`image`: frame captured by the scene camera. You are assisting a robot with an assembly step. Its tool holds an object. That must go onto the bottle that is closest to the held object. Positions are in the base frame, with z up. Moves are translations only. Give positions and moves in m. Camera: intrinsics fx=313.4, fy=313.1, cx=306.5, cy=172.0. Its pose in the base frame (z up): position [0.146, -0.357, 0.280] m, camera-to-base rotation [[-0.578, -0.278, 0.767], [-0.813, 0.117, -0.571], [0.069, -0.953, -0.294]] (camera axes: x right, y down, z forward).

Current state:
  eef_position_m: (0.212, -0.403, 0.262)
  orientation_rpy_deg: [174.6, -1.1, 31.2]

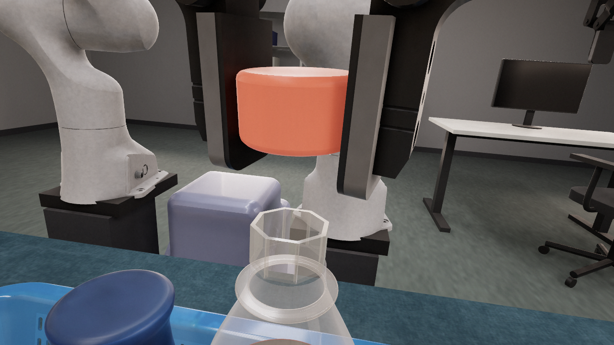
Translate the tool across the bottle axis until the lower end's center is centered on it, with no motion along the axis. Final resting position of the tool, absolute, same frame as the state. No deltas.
(0.218, -0.406, 0.262)
